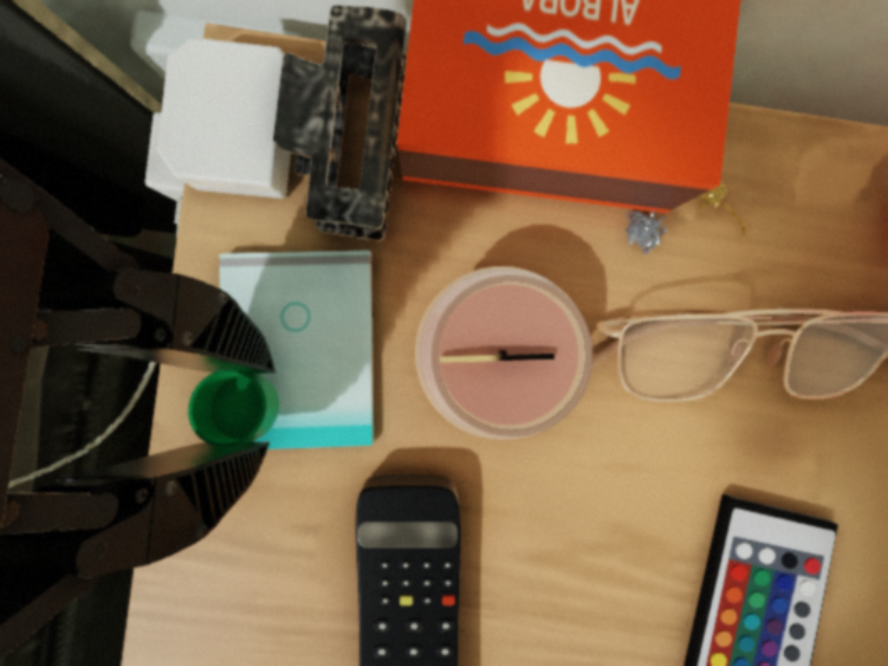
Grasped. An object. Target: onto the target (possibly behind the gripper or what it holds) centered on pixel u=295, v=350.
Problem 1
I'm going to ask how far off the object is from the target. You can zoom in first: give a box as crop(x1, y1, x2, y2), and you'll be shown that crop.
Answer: crop(0, 80, 530, 610)
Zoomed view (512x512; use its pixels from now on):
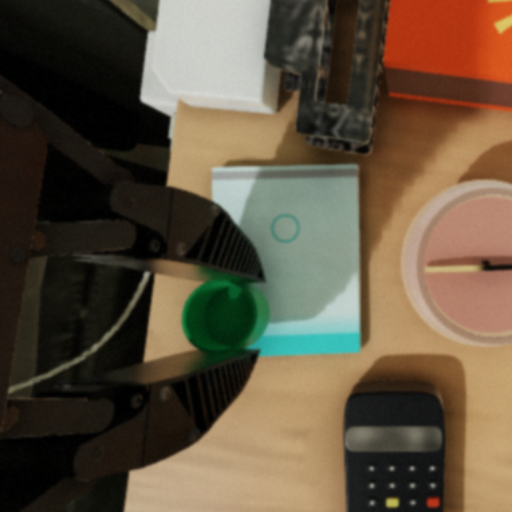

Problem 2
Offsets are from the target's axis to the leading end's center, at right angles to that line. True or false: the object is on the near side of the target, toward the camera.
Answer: False

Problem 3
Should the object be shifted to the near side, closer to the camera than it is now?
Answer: Yes

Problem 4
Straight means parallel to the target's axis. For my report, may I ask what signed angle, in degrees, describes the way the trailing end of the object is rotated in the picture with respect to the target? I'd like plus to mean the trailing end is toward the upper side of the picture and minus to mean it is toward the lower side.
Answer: +8.8°

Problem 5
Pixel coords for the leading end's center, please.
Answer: [236, 315]

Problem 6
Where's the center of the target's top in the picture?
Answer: [285, 260]

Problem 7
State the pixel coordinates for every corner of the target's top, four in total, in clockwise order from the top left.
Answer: [211, 164], [357, 163], [359, 355], [213, 358]

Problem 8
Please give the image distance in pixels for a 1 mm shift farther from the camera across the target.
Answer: 2.1

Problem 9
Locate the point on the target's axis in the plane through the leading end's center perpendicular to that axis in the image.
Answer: [278, 261]

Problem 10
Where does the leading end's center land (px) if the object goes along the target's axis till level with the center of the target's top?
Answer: [246, 311]
